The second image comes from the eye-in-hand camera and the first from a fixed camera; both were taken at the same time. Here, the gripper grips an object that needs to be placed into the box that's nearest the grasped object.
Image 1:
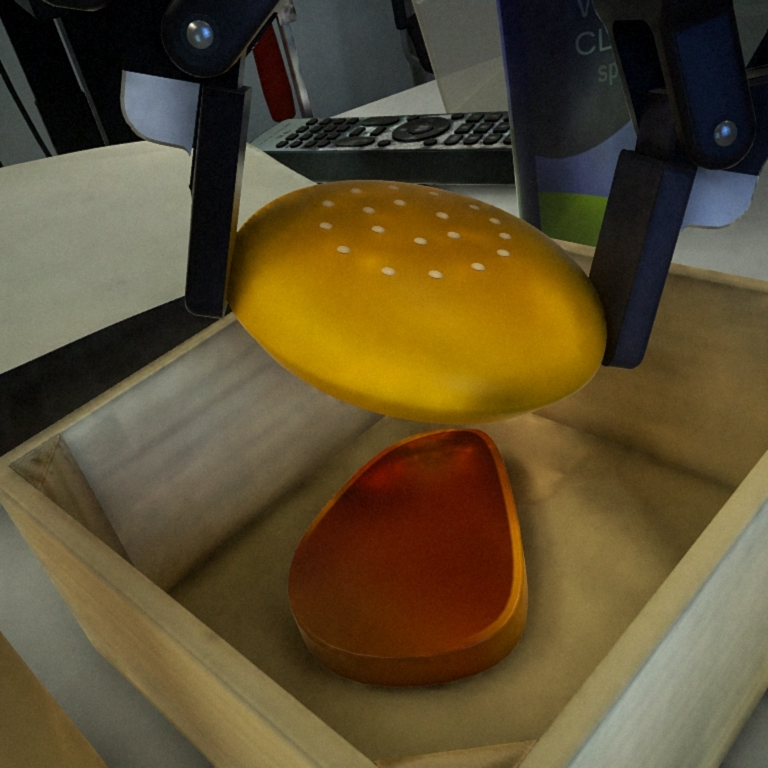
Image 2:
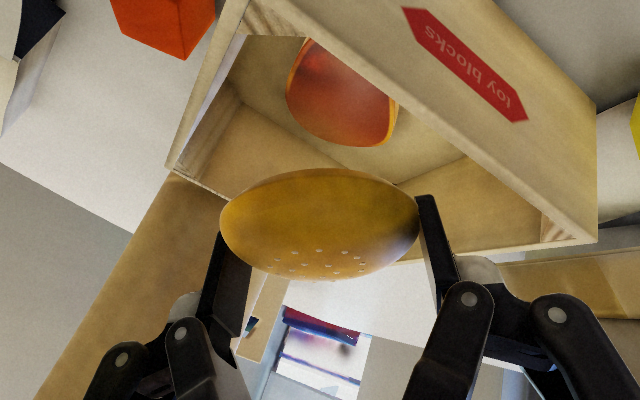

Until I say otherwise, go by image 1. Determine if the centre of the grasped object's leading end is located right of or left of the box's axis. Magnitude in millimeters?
right, 1.0 mm

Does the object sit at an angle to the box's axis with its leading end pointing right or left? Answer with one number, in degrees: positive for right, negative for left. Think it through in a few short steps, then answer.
Leading end at (407, 317)
20 mm back along its center line: (428, 223)
If it were straight, that would be at (388, 224)
The difference has a component of 39.8 px right
At about 5.5 px/mm, that's 39.8 / 5.5 = 7.2 mm
Its tail end leans asin(7.2 / 20) = 21° that way, so its leading end points left
Final answer: -21

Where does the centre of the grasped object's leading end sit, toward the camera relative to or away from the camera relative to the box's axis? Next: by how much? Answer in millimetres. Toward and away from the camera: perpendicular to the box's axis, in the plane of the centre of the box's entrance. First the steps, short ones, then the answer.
Image 1: leading end at (407, 317), box at (418, 393)
Image 2: leading end at (320, 217), box at (332, 196)
Let g be the gap along the axis, d the offset away from image 1's camera, and s the offset to the right in image 1
s ≈ 1.0 mm
In image 1 it looks 15.0 mm out along the axis: 0.81 g + 0.58 d = 15.0
In image 2 it looks 9.4 mm out along the axis: 0.9 g - 0.41 d - 0.18 s = 9.4
Solving: g = 13.7 mm, d = 6.7 mm
Final answer: away, 6.7 mm

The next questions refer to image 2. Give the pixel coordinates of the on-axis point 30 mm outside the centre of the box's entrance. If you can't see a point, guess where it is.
(309, 262)

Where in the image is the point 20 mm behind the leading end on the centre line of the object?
(322, 266)

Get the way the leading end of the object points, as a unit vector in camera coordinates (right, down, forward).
[-0.05, -0.85, 0.52]

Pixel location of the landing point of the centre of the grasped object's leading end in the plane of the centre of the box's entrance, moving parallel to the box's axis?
(330, 188)

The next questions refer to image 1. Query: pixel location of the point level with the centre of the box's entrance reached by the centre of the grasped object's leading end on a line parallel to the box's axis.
(419, 373)

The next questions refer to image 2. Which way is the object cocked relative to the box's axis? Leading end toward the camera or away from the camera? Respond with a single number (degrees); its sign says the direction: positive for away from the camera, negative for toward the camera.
8
